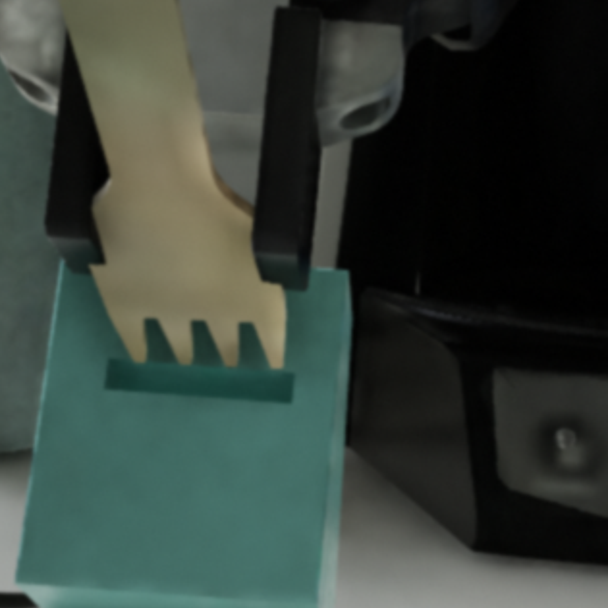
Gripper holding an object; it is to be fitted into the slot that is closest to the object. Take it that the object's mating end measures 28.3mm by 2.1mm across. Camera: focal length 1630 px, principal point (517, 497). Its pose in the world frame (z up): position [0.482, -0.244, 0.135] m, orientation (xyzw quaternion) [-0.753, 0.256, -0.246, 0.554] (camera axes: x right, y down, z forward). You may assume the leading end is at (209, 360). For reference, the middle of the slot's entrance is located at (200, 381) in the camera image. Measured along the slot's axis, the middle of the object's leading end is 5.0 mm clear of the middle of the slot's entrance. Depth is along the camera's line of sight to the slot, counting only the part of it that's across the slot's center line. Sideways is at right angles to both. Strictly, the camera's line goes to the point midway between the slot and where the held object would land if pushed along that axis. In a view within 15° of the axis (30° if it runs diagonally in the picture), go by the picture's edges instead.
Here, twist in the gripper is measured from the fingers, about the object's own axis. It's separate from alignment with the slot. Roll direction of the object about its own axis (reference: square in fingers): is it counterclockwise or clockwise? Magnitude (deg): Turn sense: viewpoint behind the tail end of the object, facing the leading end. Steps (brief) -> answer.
Across its leading end, its midline runs from (134, 356) to (284, 363)
Square in the fingers, that would run from (134, 355) to (283, 364)
So it's rolled about 1° counterclockwise
Answer: 1 deg counterclockwise
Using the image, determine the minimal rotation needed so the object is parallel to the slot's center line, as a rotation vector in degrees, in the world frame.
[9, -6, 2]
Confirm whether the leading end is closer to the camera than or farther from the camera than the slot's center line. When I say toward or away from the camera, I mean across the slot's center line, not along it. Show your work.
Leading end at (209, 360), slot at (200, 381)
Gap along the axis ≈ 5.0 mm
Pushed straight in, it lands at (212, 370)
Its miss has a component of 6.4 px farther from the camera
Scale that way ≈ 5.54 px/mm
Offset = 6.4 / 5.54 = 1.2 mm
Answer: farther
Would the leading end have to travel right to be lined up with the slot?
no
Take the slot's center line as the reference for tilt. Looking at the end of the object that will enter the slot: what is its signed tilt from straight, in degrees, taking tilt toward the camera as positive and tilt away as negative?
11°
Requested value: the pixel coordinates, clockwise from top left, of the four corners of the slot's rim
(108, 358), (295, 373), (291, 403), (103, 389)
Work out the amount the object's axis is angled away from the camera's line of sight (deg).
32
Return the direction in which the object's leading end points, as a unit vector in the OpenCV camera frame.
[-0.04, 0.44, 0.90]
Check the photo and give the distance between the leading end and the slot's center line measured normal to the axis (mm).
2.8
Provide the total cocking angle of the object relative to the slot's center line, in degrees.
11
